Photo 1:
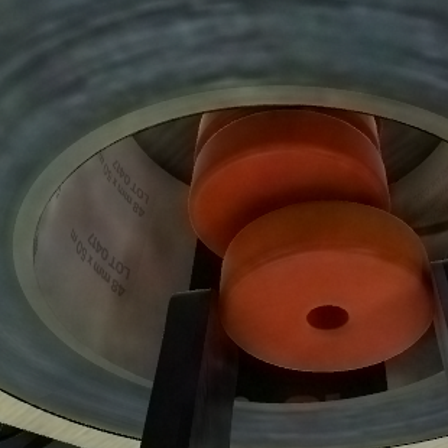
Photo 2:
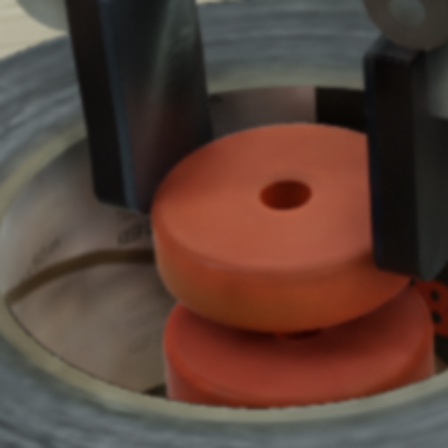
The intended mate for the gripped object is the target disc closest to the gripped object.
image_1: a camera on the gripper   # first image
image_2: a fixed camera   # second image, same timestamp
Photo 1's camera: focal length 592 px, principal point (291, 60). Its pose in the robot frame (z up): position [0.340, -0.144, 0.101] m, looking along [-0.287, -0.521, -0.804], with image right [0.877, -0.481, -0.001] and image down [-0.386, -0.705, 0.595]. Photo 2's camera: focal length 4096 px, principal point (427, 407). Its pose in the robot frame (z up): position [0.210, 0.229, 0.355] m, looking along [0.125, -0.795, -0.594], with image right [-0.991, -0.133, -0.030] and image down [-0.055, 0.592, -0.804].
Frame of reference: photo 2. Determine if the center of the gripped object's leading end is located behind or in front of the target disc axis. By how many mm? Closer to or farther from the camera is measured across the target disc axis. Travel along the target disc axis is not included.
10 mm behind
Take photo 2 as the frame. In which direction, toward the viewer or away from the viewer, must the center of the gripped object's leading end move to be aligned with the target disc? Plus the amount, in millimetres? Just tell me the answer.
10 mm toward
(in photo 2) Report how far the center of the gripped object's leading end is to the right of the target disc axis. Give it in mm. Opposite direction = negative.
0
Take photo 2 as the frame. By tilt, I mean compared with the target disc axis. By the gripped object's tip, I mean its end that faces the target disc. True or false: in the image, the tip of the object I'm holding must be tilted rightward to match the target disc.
False
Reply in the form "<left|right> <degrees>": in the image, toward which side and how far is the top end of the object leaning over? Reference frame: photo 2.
left 2
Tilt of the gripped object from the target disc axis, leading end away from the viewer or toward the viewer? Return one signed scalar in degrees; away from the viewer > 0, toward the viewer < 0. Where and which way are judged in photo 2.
+1
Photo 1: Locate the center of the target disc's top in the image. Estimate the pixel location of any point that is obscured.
(289, 219)
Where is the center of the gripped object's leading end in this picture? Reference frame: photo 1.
(324, 265)
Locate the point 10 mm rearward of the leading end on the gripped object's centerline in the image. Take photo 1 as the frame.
(327, 316)
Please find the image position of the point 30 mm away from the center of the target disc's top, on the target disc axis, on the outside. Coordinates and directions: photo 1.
(288, 391)
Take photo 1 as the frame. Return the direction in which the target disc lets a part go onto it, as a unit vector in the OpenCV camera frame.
[0.00, -0.59, 0.80]
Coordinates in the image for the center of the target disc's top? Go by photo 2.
(297, 324)
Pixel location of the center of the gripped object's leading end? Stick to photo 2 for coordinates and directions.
(291, 256)
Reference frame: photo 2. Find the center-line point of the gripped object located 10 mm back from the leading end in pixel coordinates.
(285, 196)
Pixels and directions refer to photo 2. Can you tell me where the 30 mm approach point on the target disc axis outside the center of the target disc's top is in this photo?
(286, 139)
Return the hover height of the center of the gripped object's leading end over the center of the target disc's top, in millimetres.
5
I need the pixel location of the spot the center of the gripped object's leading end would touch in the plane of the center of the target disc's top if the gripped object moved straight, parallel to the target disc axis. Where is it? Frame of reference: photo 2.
(293, 284)
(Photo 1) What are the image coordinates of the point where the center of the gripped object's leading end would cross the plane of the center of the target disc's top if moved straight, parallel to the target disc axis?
(323, 244)
